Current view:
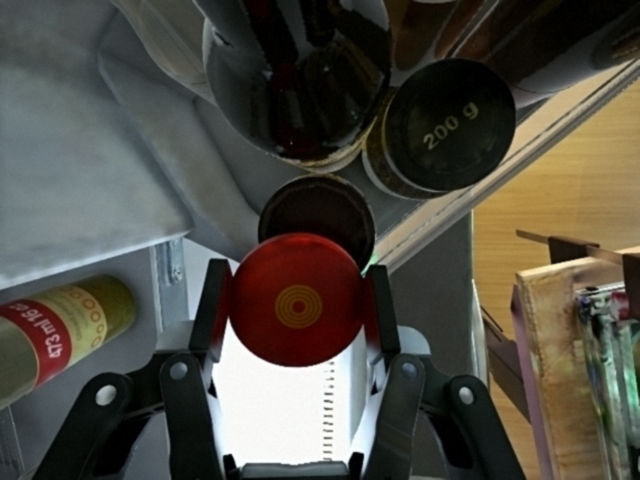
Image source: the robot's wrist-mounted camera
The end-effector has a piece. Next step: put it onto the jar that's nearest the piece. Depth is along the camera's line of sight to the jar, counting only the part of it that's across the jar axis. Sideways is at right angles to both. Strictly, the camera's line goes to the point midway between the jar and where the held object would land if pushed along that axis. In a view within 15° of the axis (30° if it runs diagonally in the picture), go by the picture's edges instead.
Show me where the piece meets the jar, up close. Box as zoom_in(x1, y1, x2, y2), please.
zoom_in(200, 100, 500, 400)
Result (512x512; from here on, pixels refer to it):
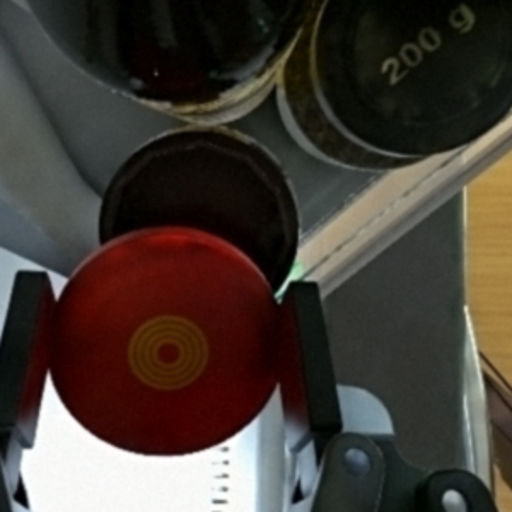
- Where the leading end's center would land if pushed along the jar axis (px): (175, 320)

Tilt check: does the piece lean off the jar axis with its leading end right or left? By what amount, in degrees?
Left, 10°

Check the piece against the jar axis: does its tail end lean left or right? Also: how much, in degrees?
Right, 10°
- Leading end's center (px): (168, 336)
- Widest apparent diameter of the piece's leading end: 226 px
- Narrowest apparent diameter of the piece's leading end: 210 px
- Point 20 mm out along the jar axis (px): (185, 249)
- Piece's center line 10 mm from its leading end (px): (168, 351)
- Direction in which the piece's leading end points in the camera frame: [-0.08, -0.21, 0.97]
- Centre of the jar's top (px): (194, 237)
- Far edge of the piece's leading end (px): (119, 428)

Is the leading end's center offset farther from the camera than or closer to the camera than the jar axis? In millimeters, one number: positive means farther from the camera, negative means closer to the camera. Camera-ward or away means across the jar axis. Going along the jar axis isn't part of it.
26.2

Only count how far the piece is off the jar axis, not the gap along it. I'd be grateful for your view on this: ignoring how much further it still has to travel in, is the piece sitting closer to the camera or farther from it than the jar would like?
farther
